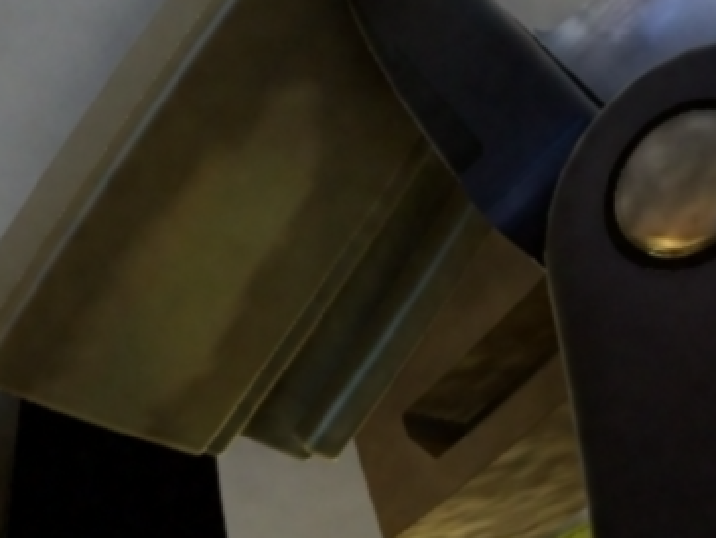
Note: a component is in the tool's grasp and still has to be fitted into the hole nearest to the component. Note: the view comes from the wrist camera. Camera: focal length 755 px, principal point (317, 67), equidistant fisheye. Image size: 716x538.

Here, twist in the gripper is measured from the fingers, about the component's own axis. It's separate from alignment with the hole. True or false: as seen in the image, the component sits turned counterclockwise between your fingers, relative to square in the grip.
True

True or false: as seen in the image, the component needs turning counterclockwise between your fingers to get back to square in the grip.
False

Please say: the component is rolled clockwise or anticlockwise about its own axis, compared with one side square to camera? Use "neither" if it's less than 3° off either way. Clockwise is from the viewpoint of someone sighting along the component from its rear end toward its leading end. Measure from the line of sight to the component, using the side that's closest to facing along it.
neither

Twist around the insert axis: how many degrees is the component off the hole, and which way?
26°, counterclockwise

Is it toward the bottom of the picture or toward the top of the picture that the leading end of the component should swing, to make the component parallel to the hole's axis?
up

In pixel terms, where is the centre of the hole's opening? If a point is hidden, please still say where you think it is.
(521, 342)

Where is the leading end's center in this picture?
(415, 313)

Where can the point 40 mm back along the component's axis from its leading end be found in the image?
(115, 118)

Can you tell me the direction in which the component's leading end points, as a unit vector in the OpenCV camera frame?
[0.72, 0.57, 0.39]

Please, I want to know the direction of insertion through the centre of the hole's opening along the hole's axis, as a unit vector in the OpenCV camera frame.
[0.80, 0.42, 0.42]

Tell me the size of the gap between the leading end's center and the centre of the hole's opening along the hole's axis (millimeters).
18 mm

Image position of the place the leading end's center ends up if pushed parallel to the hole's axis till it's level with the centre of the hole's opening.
(518, 345)
